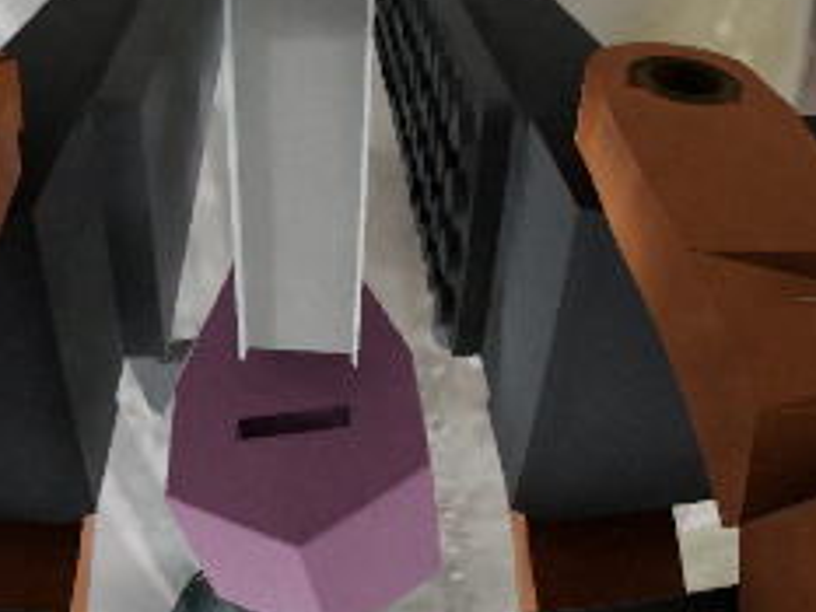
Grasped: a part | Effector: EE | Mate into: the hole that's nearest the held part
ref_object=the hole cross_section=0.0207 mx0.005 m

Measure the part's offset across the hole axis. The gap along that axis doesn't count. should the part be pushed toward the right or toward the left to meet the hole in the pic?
toward the left
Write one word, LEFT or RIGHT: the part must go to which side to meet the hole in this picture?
LEFT
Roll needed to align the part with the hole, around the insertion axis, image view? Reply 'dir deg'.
ccw 7
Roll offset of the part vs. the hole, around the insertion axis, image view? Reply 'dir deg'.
cw 7
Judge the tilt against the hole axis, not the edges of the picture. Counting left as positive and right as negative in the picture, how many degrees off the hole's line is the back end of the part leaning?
-10°
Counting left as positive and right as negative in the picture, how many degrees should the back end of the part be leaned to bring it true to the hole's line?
10°
